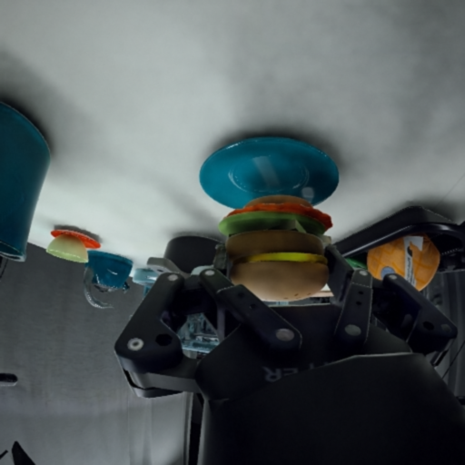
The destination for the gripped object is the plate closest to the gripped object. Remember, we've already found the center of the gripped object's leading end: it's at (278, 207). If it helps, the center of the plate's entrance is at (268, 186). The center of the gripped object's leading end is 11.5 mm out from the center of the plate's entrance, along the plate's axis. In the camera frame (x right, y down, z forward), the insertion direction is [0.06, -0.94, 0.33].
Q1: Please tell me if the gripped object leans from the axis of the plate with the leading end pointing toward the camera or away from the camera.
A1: Toward
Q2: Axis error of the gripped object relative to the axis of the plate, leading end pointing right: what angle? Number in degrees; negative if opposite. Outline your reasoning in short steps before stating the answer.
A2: Leading end at (278, 207)
50 mm back along its center line: (278, 276)
If it were straight, that would be at (278, 275)
The difference has a component of 0.9 px right
At about 1.47 px/mm, that's 0.9 / 1.47 = 0.6 mm
Its back end leans asin(0.6 / 50) = 1° that way, so its leading end points left
Answer: -1
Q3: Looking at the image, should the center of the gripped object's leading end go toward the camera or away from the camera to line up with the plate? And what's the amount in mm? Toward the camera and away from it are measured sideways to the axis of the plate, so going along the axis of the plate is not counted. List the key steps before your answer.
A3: Leading end at (278, 207), plate at (268, 186)
Gap along the axis ≈ 11.5 mm
Pushed straight in, it lands at (277, 194)
Its miss has a component of 8.0 px away from the camera
Scale that way ≈ 0.68 px/mm
Offset = 8.0 / 0.68 = 11.8 mm
Answer: Toward, 11.8 mm
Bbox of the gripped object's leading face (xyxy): [244, 193, 311, 218]
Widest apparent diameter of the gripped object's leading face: 67 px
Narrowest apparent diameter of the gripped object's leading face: 25 px
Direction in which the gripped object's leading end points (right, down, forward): [0.04, -0.96, 0.26]
